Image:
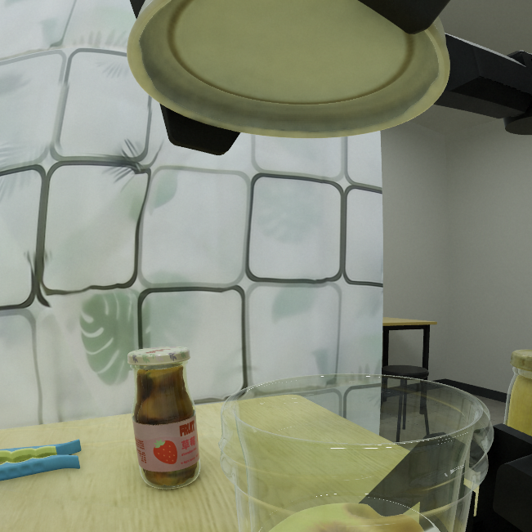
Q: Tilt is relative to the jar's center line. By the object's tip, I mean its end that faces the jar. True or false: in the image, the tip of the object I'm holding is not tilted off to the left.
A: False
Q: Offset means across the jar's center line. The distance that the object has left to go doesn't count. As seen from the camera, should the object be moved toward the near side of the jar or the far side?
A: far
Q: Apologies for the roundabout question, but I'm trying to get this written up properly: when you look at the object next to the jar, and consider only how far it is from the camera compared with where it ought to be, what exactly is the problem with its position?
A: It's too close to the camera
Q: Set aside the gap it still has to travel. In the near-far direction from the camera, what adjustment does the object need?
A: Move it farther from the camera.
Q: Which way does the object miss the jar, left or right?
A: left
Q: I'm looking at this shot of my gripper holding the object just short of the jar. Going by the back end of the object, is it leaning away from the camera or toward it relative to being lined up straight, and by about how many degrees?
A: Away from the camera, 3°
